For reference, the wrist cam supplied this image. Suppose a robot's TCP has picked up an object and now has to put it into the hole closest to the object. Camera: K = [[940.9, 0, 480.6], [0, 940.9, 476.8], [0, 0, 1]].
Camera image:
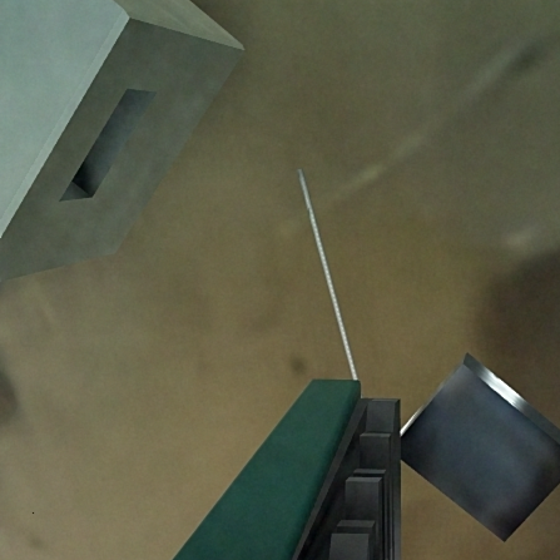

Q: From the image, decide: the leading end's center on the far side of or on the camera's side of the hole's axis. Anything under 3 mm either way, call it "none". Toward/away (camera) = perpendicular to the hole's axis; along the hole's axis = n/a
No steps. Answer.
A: camera's side

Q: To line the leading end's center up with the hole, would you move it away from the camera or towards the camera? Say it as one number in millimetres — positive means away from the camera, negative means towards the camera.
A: 5.1

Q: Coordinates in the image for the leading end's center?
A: (428, 400)

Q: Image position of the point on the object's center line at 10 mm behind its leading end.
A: (516, 472)

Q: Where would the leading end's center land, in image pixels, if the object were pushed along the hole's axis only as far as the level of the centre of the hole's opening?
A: (90, 131)

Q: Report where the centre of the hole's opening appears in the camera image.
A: (108, 146)

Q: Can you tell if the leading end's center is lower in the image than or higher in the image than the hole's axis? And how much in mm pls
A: 0.0 mm

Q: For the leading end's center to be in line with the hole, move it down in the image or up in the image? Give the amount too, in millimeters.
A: 0.0 mm

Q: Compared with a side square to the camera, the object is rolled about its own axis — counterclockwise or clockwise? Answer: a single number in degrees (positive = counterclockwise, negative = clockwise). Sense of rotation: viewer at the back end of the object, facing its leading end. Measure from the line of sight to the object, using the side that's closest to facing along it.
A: 16

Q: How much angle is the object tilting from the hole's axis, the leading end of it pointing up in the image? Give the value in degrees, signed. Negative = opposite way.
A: 1

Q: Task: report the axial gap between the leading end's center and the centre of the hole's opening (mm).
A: 35.0

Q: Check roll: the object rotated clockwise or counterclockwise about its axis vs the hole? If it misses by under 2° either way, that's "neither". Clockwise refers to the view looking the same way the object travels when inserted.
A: neither
